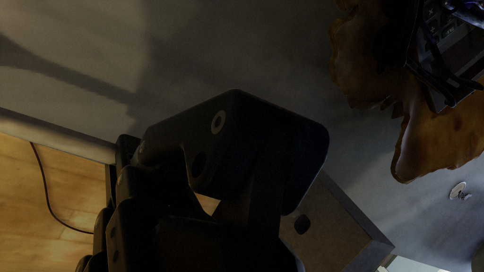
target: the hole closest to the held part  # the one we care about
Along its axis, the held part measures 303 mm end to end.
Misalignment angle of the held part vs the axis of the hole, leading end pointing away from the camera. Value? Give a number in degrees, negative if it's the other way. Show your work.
If it were straight, the held part would be seen about 41° from end-on
It's seen about 45° from end-on
Its tail end leans 45 - 41 = 4° away from the camera, so its leading end points towards the camera
Final answer: -4
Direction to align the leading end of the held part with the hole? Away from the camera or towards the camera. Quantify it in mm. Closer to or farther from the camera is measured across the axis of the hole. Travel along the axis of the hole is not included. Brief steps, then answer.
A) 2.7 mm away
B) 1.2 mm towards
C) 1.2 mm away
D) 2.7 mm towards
Leading end at [296, 210], hole at [302, 224]
Gap along the axis ≈ 12.7 mm
Pushed straight in, it lands at [308, 213]
Its miss has a component of 3.1 px towards the camera
Scale that way ≈ 1.13 px/mm
Offset = 3.1 / 1.13 = 2.7 mm
Final answer: A
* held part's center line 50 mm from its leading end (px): [239, 192]
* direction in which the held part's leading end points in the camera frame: [0.79, 0.34, 0.51]
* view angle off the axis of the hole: 39°
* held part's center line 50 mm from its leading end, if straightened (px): [243, 191]
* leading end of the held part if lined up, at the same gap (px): [290, 220]
